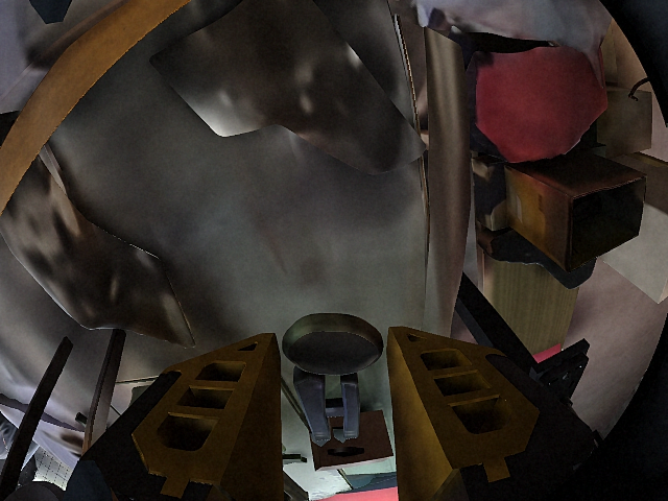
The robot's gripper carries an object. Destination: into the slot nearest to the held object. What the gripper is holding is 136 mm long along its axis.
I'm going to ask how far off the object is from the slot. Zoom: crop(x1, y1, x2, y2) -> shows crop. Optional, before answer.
crop(240, 311, 430, 501)
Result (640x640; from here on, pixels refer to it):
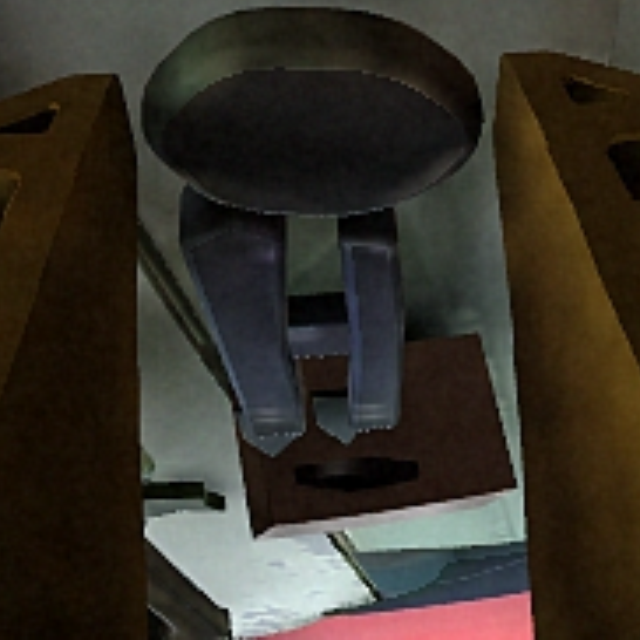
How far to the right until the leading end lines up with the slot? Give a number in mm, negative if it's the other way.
15.9
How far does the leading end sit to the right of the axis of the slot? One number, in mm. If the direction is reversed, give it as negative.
-15.9
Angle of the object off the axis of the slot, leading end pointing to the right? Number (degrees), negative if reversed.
15
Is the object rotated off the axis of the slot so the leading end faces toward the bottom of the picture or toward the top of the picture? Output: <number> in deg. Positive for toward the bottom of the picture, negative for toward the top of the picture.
1
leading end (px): (309, 448)
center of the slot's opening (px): (357, 474)
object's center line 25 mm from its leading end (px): (303, 413)
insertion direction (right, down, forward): [-0.23, 0.73, 0.64]
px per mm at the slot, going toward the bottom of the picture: 4.3
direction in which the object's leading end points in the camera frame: [0.04, 0.76, 0.64]
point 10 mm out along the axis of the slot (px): (370, 464)
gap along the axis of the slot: 23.7 mm
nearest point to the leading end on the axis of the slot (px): (390, 450)
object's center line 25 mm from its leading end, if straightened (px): (343, 417)
